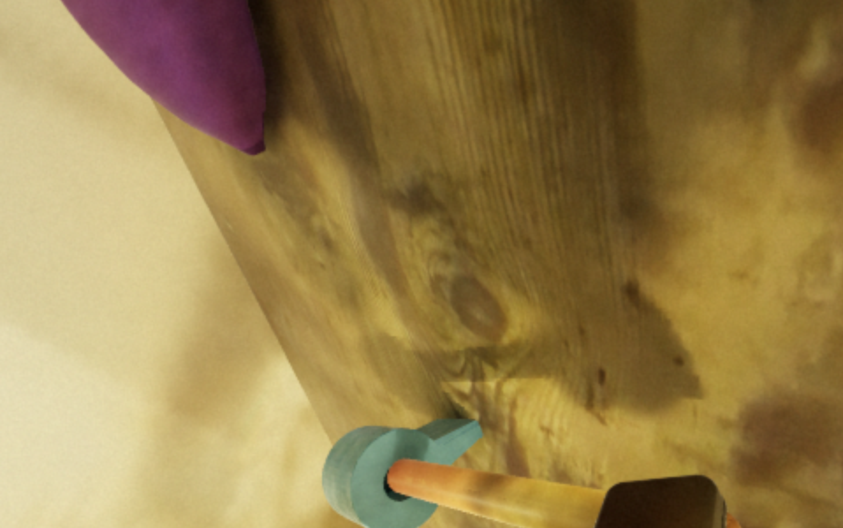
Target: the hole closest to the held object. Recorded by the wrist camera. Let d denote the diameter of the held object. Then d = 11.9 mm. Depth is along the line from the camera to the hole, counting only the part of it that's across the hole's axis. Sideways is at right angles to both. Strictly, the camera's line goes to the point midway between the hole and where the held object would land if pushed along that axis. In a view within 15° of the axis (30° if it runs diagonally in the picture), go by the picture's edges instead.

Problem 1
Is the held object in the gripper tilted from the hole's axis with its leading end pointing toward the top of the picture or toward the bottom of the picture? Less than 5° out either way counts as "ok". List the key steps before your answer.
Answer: Leading end at (400, 475)
50 mm back along its center line: (477, 491)
If it were straight, that would be at (474, 494)
The difference has a component of 3.1 px toward the top of the picture
At about 3.69 px/mm, that's 3.1 / 3.69 = 0.8 mm
Its tail end leans asin(0.8 / 50) = 1° that way, so its leading end points toward the bottom of the picture
=> ok
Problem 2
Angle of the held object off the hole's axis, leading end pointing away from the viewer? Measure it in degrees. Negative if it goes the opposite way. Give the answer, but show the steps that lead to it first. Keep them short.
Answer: If it were straight, the held object would be seen about 26° from end-on
It's seen about 27° from end-on
Its tail end leans 27 - 26 = 1° away from the viewer, so its leading end points toward the viewer
=> -1
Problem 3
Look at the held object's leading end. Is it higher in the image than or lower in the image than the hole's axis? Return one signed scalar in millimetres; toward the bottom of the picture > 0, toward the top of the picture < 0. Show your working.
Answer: Leading end at (400, 475), hole at (401, 481)
Gap along the axis ≈ 0.1 mm
Pushed straight in, it lands at (400, 474)
Its miss has a component of 5.5 px toward the top of the picture
Scale that way ≈ 2.92 px/mm
Offset = 5.5 / 2.92 = 1.9 mm
=> -1.9
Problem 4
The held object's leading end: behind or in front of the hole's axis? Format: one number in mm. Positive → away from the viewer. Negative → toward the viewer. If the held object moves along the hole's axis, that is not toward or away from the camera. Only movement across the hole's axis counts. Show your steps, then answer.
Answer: Leading end at (400, 475), hole at (401, 481)
Gap along the axis ≈ 0.1 mm
Pushed straight in, it lands at (400, 474)
Its miss has a component of 3.6 px toward the viewer
Scale that way ≈ 2.48 px/mm
Offset = 3.6 / 2.48 = 1.5 mm
=> -1.5
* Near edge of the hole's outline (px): (384, 476)
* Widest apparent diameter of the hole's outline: 41 px
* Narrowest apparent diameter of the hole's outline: 35 px
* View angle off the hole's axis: 26°
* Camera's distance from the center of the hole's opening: 19.7 cm
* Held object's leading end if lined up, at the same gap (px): (402, 481)
